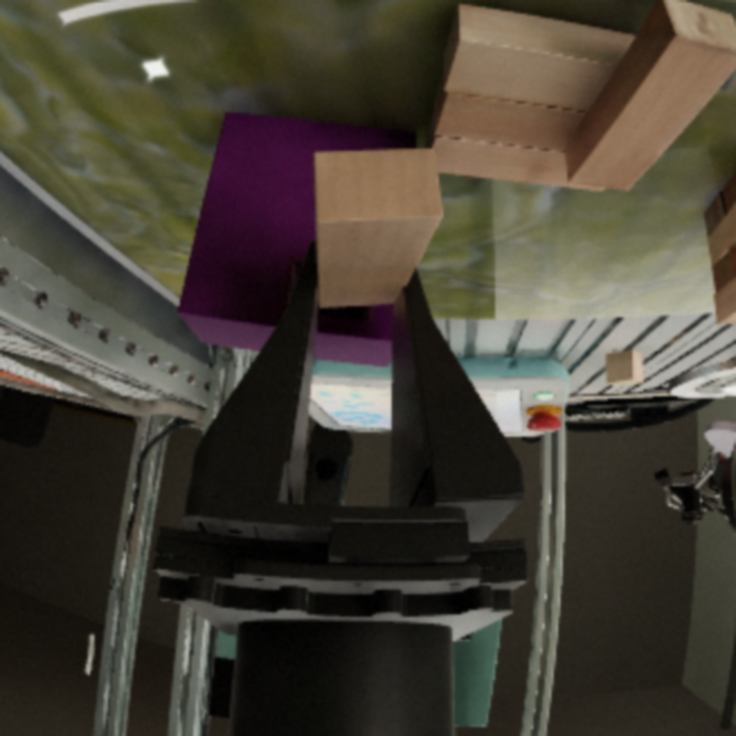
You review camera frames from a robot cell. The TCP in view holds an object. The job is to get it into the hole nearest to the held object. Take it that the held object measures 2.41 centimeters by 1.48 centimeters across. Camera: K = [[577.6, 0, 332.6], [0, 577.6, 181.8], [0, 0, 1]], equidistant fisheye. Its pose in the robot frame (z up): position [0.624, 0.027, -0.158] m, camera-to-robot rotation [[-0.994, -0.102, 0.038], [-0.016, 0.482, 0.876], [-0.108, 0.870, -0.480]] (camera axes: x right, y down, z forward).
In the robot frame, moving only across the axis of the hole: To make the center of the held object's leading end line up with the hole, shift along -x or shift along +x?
+x

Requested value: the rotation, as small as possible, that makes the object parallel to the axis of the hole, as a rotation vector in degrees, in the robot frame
[4, 0, 0]

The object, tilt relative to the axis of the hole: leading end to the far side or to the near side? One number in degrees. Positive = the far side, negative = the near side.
4

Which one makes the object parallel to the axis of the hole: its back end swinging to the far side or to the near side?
far side

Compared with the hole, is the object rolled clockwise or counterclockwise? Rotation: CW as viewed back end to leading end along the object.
counterclockwise

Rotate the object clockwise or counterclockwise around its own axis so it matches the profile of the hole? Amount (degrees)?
10 deg clockwise

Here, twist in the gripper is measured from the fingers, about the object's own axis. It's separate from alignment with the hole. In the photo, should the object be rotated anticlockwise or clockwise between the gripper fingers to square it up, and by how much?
It should be rotated 6° clockwise between the fingers.

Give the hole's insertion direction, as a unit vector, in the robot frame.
[0.01, 1.00, 0.00]

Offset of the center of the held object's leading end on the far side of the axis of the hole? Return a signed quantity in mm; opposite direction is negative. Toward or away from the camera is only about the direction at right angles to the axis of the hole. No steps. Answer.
-0.7

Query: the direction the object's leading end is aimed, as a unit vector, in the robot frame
[0.01, 1.00, -0.07]
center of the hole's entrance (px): (330, 290)
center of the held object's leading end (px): (356, 283)
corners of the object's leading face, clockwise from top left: (316, 262), (392, 258), (396, 304), (318, 307)
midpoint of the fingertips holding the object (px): (360, 256)
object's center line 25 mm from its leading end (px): (361, 259)
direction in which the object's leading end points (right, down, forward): [-0.02, 0.42, 0.91]
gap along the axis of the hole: 12.9 mm
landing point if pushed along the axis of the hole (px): (353, 295)
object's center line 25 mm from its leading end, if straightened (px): (362, 253)
